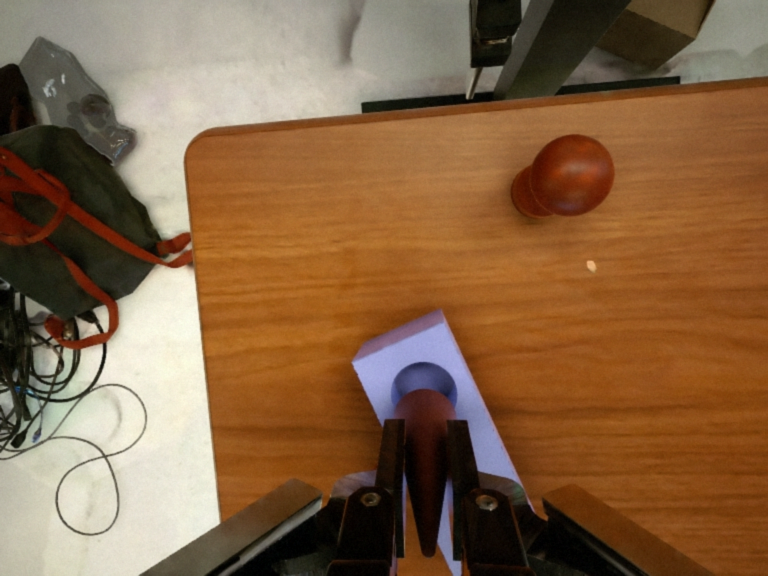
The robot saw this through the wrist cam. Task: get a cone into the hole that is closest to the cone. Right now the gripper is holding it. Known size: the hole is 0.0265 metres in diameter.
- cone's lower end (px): (424,419)
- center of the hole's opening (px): (423,394)
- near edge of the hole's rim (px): (424,361)
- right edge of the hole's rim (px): (457,395)
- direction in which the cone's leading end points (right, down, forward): [0.08, -0.11, 0.99]
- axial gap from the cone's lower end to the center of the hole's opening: 3 mm
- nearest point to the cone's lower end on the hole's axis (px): (423,396)
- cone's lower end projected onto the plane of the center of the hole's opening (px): (424,416)

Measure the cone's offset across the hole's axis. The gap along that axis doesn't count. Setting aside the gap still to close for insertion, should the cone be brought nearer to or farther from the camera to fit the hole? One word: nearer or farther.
nearer

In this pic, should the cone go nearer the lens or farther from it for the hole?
Nearer

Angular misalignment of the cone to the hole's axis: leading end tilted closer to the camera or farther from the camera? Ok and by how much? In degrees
closer, 1°

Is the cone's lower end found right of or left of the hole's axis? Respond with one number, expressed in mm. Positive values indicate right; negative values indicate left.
0
